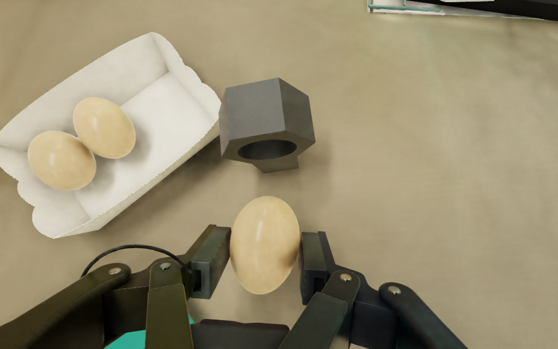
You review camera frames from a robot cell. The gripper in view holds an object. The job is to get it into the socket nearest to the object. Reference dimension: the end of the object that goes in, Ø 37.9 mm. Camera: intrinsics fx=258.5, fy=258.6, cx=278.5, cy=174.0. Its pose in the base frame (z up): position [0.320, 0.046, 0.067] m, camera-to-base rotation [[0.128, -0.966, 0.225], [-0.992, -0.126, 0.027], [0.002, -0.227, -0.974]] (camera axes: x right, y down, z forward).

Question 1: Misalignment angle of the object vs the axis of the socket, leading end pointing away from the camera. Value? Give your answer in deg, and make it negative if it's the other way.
-15
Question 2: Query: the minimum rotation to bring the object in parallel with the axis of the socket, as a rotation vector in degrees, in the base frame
[-4, 14, 15]
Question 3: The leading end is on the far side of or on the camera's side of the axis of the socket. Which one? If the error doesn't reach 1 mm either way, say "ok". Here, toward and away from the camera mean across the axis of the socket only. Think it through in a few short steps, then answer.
Leading end at x=271, y=196, socket at x=267, y=150
Gap along the axis ≈ 33.9 mm
Pushed straight in, it lands at x=266, y=144
Its miss has a component of 6.5 px towards the camera
Scale that way ≈ 0.49 px/mm
Offset = 6.5 / 0.49 = 13.3 mm
=> camera's side
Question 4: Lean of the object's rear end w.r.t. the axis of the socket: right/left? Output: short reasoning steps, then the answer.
Leading end at x=271, y=196
50 mm back along its center line: x=259, y=276
If it were straight, that would be at x=281, y=282
The difference has a component of 21.8 px left
At about 1.68 px/mm, that's 21.8 / 1.68 = 13.0 mm
Its rear end leans asin(13.0 / 50) = 15° that way, so its leading end points right
=> left
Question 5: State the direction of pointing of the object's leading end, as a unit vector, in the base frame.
[0.97, -0.03, 0.25]
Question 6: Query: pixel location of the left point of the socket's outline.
x=237, y=153
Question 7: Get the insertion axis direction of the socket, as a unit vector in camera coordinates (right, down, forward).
[-0.11, -0.97, 0.22]
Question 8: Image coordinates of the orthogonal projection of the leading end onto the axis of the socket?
x=272, y=199
